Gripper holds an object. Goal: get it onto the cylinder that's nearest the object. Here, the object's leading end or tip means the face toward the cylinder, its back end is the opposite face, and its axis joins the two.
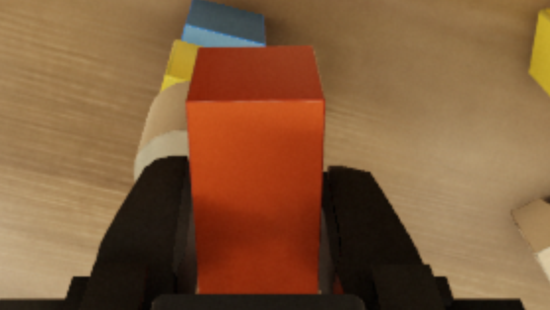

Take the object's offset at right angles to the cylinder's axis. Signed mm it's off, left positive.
-18.8 mm
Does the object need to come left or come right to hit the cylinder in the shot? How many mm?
Left, 18.8 mm
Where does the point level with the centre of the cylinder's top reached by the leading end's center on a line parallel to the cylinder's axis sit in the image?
[256, 146]
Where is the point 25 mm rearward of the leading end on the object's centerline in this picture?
[257, 207]
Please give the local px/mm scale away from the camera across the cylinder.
2.9
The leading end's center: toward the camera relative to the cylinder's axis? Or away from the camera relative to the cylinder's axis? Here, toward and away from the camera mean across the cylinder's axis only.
Toward
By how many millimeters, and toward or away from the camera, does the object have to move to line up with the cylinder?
11.6 mm away from the camera.
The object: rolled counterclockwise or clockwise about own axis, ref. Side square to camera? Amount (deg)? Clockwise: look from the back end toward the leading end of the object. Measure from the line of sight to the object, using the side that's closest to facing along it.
Clockwise, 1 deg
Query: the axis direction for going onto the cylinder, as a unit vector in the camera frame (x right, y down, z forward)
[0.01, -0.45, 0.89]
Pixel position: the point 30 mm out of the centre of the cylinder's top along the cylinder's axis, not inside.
[173, 252]
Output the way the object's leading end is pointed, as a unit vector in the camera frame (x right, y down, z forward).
[0.00, -0.42, 0.91]
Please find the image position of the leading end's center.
[256, 149]
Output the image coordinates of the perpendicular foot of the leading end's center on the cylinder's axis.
[185, 179]
